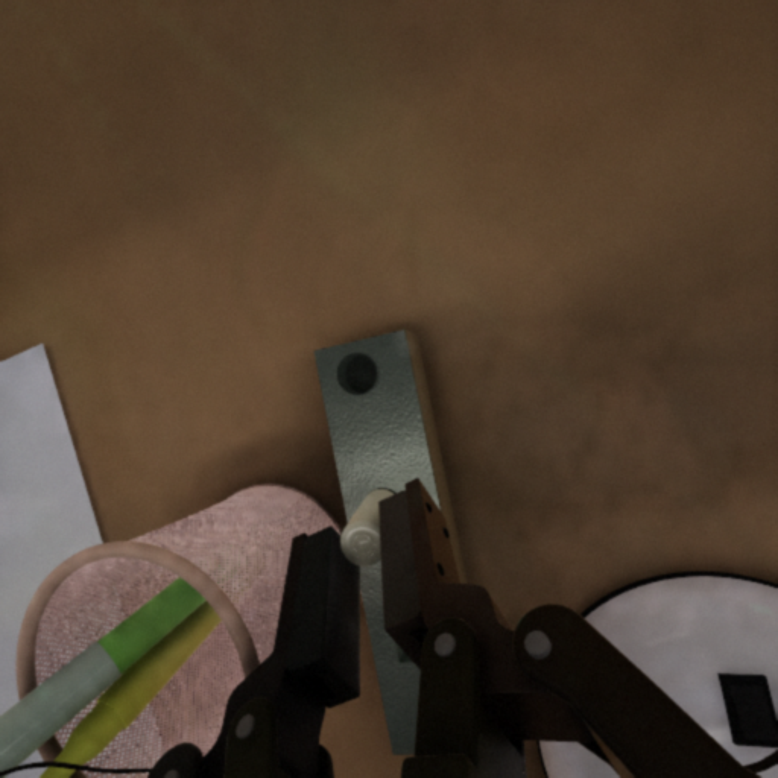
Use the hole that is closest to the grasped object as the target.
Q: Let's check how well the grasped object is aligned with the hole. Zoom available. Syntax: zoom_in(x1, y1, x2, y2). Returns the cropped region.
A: zoom_in(310, 410, 470, 570)
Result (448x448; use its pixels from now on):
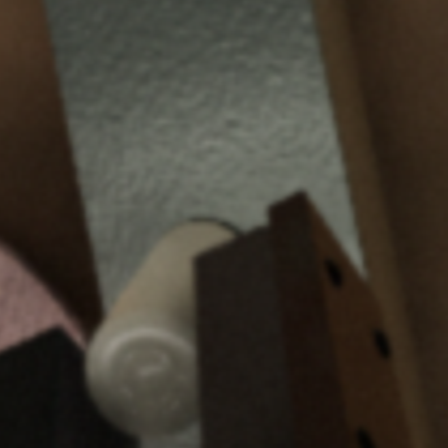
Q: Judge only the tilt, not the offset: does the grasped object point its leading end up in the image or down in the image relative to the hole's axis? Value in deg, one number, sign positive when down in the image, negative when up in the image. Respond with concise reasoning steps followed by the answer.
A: Leading end at x=202, y=273
30 mm back along its center line: x=162, y=348
If it were straight, that would be at x=141, y=341
The difference has a component of 6.0 px down in the image
At about 8.41 px/mm, that's 6.0 / 8.41 = 0.7 mm
Its back end leans asin(0.7 / 30) = 1° that way, so its leading end points up in the image
=> -1
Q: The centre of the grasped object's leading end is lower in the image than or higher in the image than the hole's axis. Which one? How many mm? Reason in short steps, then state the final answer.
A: Leading end at x=202, y=273, hole at x=206, y=277
Gap along the axis ≈ 8.8 mm
Pushed straight in, it lands at x=216, y=257
Its miss has a component of 20.3 px up in the image
Scale that way ≈ 6.74 px/mm
Offset = 20.3 / 6.74 = 3.0 mm
=> higher, 3.0 mm
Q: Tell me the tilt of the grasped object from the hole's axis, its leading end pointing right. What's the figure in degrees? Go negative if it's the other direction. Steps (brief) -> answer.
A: Leading end at x=202, y=273
30 mm back along its center line: x=162, y=348
If it were straight, that would be at x=141, y=341
The difference has a component of 20.5 px right
At about 8.17 px/mm, that's 20.5 / 8.17 = 2.5 mm
Its back end leans asin(2.5 / 30) = 5° that way, so its leading end points left
=> -5
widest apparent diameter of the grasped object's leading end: 109 px
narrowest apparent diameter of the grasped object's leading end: 104 px
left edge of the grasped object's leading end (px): x=148, y=271
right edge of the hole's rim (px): x=265, y=281
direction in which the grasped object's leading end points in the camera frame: [0.14, -0.04, 0.99]
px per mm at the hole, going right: 6.6
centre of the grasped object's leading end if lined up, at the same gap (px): x=192, y=294
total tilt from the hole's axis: 5°
